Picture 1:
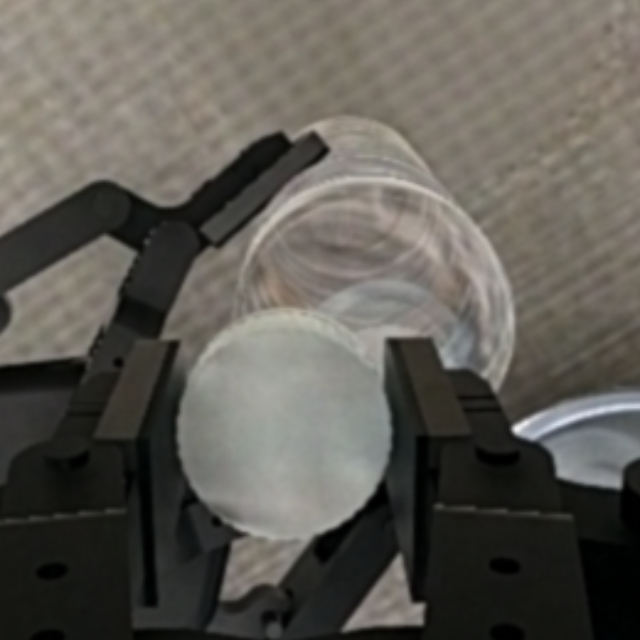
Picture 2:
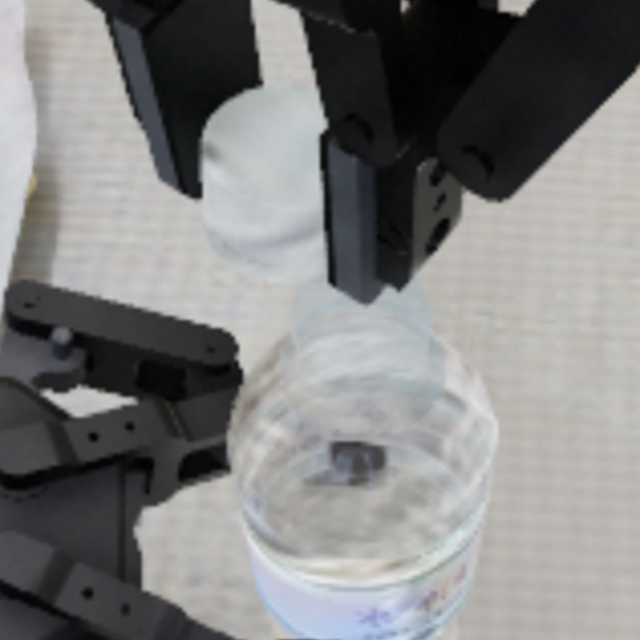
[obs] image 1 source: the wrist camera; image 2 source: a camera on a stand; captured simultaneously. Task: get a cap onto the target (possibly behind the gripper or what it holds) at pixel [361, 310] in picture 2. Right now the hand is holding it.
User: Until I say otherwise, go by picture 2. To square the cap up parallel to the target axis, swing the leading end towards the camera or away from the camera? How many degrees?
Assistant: Away, 6°

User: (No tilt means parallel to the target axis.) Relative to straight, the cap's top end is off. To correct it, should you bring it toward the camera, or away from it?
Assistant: toward

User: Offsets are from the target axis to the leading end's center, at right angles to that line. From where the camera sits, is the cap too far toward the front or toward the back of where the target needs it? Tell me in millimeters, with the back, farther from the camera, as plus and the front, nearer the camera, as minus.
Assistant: +12.1 mm

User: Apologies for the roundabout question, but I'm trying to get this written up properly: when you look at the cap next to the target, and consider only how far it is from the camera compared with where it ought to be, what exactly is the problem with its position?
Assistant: It's too far from the camera

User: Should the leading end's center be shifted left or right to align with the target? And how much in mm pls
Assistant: Right, 11.4 mm

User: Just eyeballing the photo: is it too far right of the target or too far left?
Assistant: It's too far left.

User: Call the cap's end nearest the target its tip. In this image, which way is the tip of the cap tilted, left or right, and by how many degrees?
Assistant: Left, 5 degrees

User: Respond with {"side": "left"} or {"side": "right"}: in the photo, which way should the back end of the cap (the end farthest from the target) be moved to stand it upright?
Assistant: {"side": "left"}

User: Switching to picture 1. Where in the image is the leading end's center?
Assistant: x=285, y=408

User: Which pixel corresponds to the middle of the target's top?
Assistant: x=388, y=398

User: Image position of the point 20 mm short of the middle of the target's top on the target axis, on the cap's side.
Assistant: x=398, y=446

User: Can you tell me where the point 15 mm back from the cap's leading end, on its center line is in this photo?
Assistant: x=282, y=433

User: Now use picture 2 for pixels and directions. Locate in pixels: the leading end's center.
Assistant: x=292, y=219

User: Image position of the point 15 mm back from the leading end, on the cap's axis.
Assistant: x=293, y=147

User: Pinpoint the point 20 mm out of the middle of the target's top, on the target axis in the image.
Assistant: x=361, y=233

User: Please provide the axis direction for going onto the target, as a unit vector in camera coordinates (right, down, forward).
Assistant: [-0.03, 0.40, 0.92]

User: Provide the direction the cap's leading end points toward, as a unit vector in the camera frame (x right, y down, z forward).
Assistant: [-0.10, 0.49, 0.86]

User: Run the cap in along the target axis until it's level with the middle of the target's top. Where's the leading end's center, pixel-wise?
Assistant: x=295, y=258

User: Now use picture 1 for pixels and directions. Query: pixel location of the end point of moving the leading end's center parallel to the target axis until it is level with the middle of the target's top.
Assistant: x=286, y=385

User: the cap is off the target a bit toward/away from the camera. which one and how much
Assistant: toward, 3.4 mm

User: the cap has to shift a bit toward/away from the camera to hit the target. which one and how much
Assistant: away, 3.4 mm
